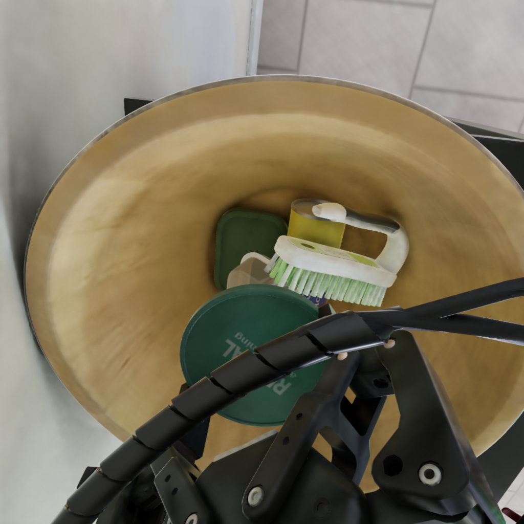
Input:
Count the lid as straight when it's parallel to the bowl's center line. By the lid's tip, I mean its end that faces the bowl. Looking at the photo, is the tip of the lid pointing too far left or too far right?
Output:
It's pointing too far left.
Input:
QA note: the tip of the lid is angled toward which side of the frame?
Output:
Left
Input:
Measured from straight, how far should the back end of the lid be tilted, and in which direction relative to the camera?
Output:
7°, away from the camera
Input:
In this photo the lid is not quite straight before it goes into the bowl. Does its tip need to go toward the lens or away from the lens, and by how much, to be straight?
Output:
Toward the lens, 7°
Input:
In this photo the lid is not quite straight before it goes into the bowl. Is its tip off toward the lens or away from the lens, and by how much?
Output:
Away from the lens, 7°
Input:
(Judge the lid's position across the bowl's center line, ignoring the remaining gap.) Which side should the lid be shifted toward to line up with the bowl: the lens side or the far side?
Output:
the far side
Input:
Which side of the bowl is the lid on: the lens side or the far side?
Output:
the lens side
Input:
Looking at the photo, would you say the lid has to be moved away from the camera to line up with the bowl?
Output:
Yes
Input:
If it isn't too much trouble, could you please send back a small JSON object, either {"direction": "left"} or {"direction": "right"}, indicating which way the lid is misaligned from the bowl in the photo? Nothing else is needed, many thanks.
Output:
{"direction": "left"}
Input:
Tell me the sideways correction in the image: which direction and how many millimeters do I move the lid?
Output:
Right, 6 mm
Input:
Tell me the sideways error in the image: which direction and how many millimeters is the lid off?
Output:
Left, 6 mm
